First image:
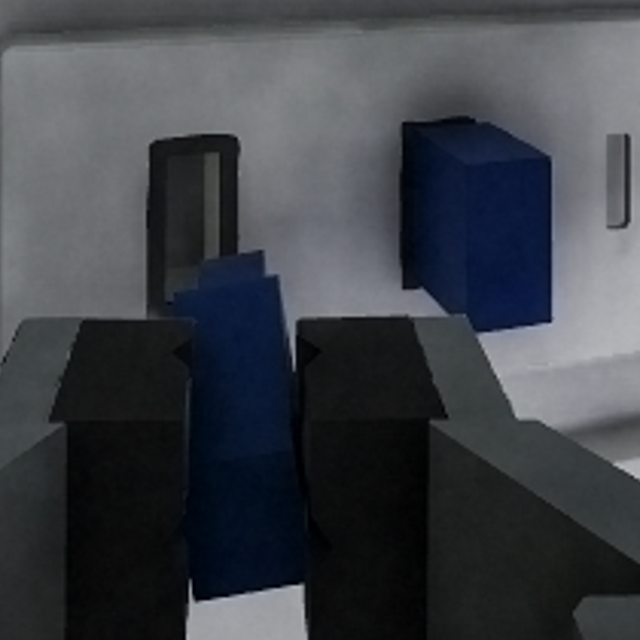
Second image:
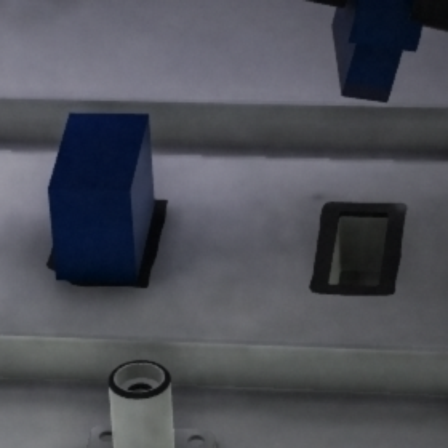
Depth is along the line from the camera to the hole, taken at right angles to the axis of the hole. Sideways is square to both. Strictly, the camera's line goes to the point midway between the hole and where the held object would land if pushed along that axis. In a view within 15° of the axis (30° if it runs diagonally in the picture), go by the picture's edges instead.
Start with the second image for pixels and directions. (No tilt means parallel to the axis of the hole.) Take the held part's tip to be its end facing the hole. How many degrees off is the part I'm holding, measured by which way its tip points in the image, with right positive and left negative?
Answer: -14°
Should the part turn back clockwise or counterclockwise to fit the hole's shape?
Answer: clockwise
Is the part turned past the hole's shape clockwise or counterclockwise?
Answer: counterclockwise
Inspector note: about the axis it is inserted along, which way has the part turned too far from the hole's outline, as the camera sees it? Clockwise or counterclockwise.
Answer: counterclockwise
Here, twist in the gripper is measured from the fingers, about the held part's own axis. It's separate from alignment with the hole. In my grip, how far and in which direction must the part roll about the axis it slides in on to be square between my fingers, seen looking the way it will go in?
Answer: 10° clockwise
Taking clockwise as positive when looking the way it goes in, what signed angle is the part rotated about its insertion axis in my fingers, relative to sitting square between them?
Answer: -10°
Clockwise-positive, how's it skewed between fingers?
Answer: -10°
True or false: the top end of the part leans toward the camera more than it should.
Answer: True
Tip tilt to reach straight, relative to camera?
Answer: 2° toward the camera.
